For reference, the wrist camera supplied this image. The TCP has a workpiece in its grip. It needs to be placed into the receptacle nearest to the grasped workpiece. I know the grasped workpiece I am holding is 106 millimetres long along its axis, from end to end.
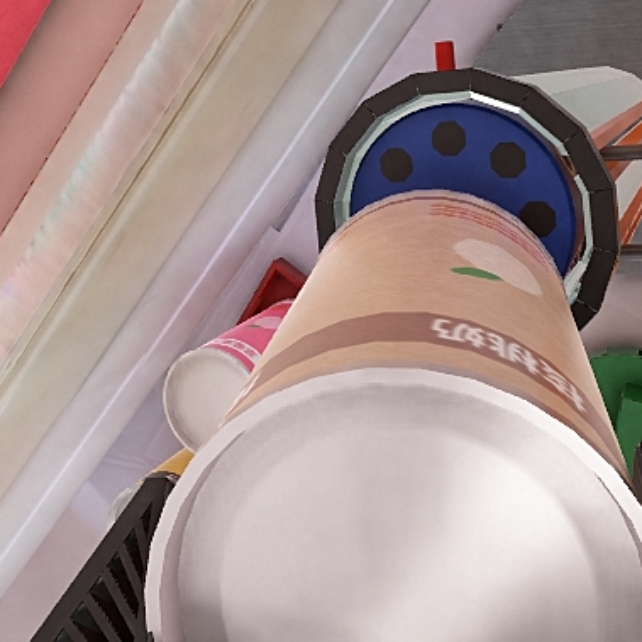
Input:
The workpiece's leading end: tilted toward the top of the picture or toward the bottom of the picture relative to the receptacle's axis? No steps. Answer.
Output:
Up

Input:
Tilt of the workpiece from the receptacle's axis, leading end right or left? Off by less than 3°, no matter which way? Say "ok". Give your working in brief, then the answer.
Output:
Leading end at (434, 319)
50 mm back along its center line: (424, 413)
If it were straight, that would be at (352, 395)
The difference has a component of 70.2 px right
At about 5.34 px/mm, that's 70.2 / 5.34 = 13.1 mm
Its tail end leans asin(13.1 / 50) = 15° that way, so its leading end points left
=> Left

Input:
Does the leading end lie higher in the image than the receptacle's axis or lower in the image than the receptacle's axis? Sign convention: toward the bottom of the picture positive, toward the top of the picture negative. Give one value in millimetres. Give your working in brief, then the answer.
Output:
Leading end at (434, 319), receptacle at (455, 224)
Gap along the axis ≈ 19.6 mm
Pushed straight in, it lands at (457, 297)
Its miss has a component of 73.0 px toward the bottom of the picture
Scale that way ≈ 3.94 px/mm
Offset = 73.0 / 3.94 = 18.5 mm
=> 18.5
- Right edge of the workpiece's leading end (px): (569, 323)
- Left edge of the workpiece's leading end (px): (304, 315)
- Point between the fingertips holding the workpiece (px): (407, 453)
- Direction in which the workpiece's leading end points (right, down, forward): [0.13, -0.09, 0.99]
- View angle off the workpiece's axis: 19°
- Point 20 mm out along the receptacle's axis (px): (431, 240)
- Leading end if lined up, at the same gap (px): (432, 239)
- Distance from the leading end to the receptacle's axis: 18.5 mm
